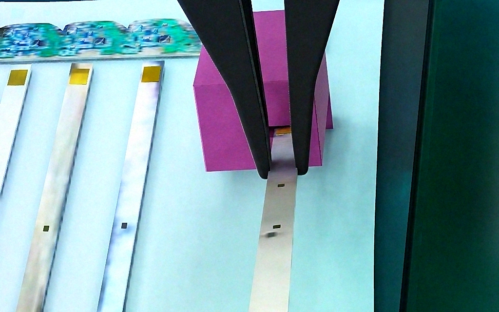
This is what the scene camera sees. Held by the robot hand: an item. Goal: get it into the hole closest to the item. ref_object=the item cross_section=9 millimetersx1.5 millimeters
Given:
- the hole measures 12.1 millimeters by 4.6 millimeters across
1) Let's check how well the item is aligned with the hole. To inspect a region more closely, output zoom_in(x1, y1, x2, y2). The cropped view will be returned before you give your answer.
zoom_in(220, 90, 340, 210)
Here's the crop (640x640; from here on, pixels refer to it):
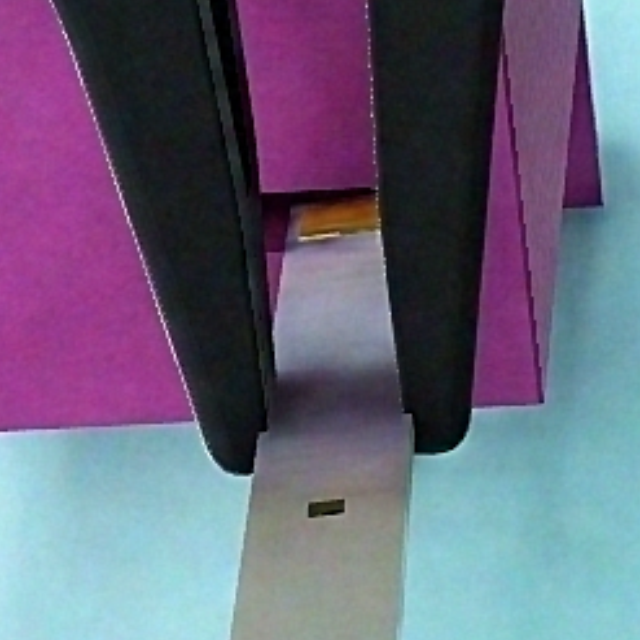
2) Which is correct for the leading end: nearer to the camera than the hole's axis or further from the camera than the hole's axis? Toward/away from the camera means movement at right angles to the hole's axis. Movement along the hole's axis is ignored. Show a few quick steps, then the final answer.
Leading end at (360, 205), hole at (299, 221)
Gap along the axis ≈ 3.0 mm
Pushed straight in, it lands at (363, 181)
Its miss has a component of 48.2 px nearer to the camera
Scale that way ≈ 12.95 px/mm
Offset = 48.2 / 12.95 = 3.7 mm
Final answer: Nearer
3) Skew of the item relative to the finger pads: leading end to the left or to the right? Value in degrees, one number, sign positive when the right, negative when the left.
0
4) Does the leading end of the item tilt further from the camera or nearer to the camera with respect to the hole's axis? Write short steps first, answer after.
If it were straight, the item would be seen about 31° from end-on
It's seen about 11° from end-on
Its rear end leans 31 - 11 = 20° nearer to the camera, so its leading end points further from the camera
Final answer: Further
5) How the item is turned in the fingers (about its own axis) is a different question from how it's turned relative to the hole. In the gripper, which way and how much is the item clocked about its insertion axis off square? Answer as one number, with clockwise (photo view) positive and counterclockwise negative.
-2°
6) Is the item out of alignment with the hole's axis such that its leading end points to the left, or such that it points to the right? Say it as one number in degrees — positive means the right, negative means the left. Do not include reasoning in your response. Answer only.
0
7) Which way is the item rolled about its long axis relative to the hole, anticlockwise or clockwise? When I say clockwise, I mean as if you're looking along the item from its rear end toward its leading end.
Anticlockwise
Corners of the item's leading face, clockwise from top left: (291, 204), (426, 186), (429, 205), (293, 223)
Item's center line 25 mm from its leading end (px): (352, 280)
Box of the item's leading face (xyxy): [291, 186, 429, 223]
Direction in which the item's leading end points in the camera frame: [0.04, -0.20, 0.98]
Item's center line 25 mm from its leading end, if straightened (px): (333, 409)
